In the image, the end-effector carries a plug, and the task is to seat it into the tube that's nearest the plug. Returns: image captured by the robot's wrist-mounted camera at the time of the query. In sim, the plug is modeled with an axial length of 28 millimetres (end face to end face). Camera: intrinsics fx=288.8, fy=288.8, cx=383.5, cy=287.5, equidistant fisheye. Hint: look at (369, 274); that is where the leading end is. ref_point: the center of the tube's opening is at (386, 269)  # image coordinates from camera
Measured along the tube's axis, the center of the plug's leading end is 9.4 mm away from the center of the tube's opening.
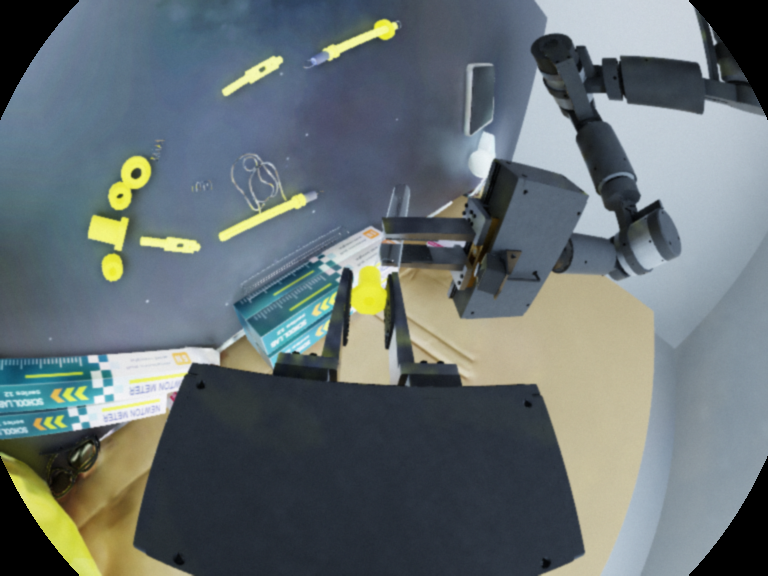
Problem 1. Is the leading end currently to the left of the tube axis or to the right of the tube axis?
Left
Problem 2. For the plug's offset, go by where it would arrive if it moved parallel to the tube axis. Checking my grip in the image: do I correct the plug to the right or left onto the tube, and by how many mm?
Right, 11 mm
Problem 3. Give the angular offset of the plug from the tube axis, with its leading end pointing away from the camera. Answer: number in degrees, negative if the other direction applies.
+5
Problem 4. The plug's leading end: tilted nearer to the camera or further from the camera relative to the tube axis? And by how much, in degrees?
Further, 5°
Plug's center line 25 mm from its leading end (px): (369, 298)
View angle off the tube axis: 40°
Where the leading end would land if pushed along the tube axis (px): (371, 266)
